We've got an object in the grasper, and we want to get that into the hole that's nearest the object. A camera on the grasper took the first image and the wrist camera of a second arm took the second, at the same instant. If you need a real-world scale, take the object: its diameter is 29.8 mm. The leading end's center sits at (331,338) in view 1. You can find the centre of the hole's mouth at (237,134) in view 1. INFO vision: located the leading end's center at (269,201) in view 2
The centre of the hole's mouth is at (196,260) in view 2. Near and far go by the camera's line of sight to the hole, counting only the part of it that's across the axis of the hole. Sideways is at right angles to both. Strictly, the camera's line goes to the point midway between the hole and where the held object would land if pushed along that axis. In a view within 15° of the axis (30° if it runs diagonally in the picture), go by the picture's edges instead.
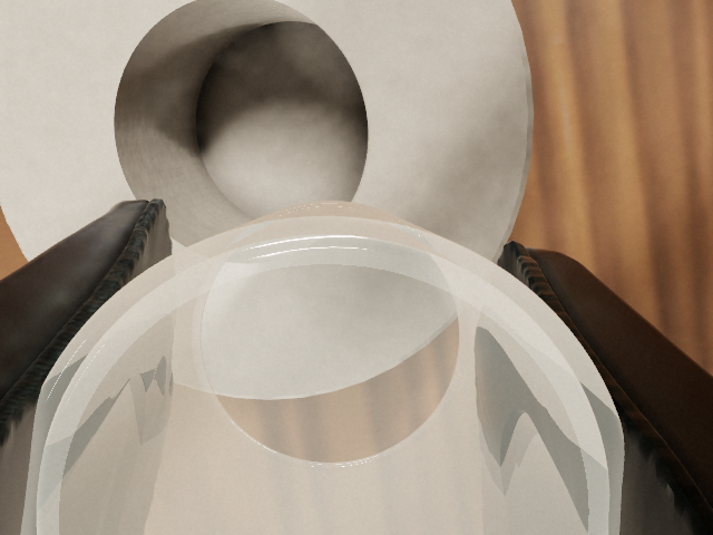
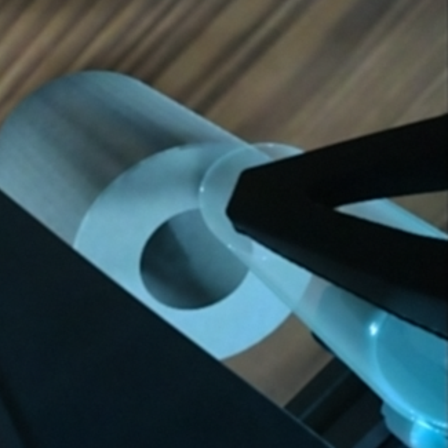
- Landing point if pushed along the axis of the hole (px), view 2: (234,178)
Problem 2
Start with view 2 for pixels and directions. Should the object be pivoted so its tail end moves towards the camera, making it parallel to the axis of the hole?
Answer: No
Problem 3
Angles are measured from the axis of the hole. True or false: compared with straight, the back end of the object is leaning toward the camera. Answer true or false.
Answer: true
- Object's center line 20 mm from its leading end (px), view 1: (330,394)
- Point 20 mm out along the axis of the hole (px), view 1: (162,144)
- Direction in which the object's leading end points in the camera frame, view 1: [-0.03, -0.12, 0.99]
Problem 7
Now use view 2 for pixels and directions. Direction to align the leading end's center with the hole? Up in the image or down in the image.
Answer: Down
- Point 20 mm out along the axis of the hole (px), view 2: (275,331)
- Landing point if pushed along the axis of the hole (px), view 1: (344,314)
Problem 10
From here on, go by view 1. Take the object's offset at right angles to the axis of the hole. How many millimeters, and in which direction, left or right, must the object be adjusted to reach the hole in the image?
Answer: 12.6 mm, left
